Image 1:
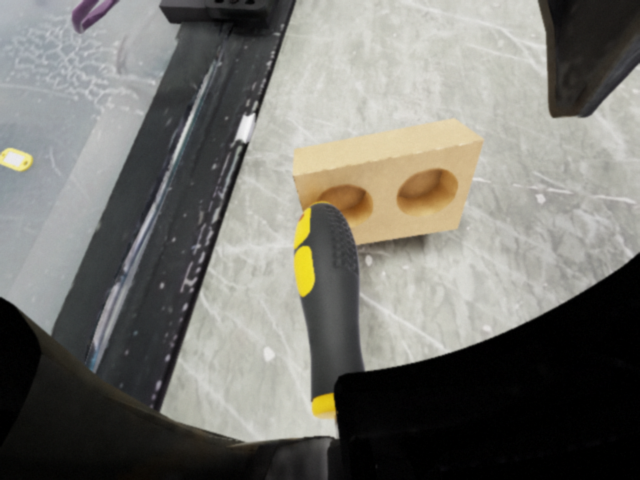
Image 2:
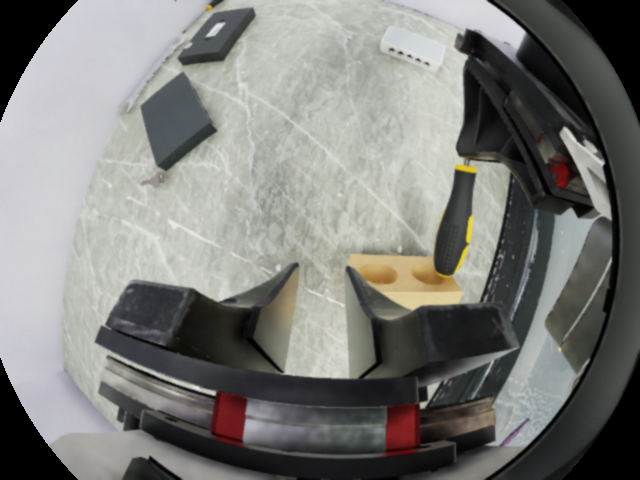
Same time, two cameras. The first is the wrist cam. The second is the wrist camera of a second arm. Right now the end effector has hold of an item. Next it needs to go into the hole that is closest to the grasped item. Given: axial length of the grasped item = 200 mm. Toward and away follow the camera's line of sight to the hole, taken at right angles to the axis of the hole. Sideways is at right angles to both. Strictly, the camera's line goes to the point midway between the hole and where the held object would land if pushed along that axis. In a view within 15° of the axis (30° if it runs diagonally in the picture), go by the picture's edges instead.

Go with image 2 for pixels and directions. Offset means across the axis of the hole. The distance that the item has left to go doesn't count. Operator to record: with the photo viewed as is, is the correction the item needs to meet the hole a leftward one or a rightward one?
Leftward

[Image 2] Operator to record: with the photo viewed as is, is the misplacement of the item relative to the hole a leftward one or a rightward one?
Rightward
